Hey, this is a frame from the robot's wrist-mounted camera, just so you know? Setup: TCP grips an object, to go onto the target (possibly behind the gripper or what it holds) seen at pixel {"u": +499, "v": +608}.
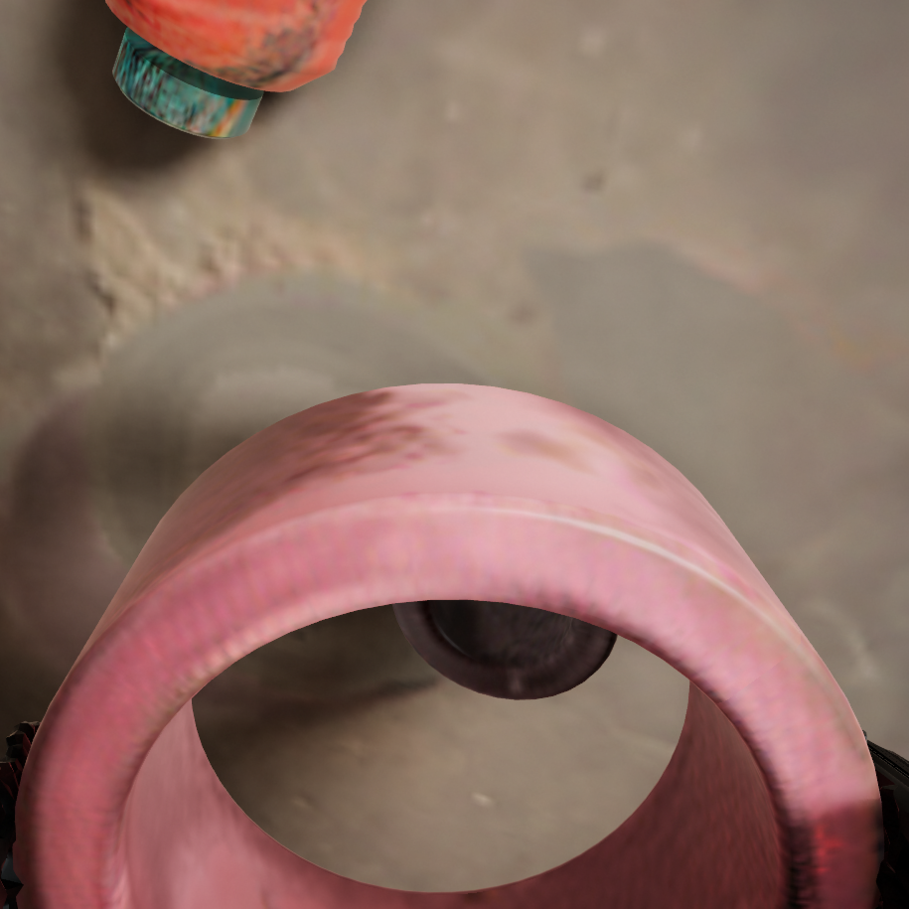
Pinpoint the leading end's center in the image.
(439, 689)
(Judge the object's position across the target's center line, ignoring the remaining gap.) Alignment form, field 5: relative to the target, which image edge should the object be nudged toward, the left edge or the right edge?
Right edge
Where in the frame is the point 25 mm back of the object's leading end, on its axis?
(446, 864)
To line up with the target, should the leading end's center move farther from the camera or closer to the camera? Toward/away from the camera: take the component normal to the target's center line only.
closer
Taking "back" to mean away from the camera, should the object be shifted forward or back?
forward
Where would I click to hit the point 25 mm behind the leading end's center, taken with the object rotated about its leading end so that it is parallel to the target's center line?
(366, 880)
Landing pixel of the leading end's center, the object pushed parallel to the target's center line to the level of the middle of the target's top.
(466, 620)
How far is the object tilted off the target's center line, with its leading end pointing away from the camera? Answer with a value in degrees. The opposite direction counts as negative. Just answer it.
11
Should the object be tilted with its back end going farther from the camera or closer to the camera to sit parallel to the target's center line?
farther
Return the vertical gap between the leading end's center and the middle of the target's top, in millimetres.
12.6 mm
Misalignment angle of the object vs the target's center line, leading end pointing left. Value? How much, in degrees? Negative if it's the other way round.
14
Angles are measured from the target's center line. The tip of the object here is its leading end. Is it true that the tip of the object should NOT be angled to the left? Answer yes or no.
yes
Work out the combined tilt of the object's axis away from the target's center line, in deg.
17°
